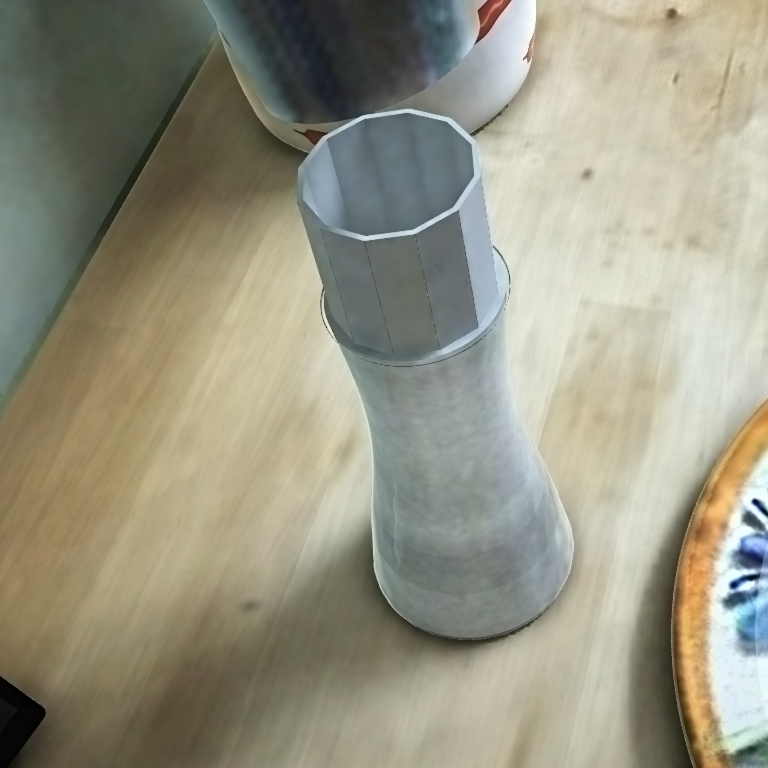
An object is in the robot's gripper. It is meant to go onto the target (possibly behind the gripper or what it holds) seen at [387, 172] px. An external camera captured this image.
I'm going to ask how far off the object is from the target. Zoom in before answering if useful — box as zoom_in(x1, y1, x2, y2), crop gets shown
zoom_in(190, 0, 530, 340)
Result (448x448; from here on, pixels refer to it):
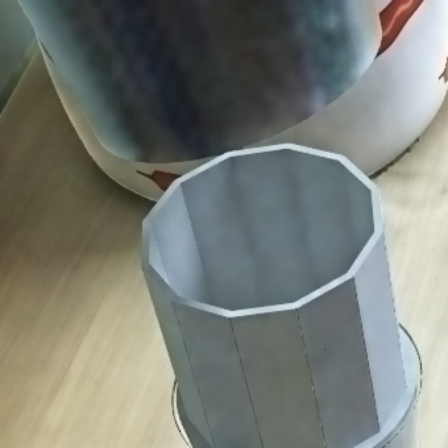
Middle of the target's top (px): [259, 226]
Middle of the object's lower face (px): [236, 77]
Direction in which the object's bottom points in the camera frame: [0.33, 0.72, 0.61]
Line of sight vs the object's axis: 66°
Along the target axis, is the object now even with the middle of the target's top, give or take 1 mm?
No
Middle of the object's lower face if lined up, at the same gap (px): [228, 90]
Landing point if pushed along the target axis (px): [266, 214]
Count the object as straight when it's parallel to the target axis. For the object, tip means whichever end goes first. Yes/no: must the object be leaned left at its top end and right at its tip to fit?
no
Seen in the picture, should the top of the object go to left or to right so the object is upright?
right
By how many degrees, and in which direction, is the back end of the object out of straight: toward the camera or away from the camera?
12°, away from the camera
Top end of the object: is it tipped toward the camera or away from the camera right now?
away
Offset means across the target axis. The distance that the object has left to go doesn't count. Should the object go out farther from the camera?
No
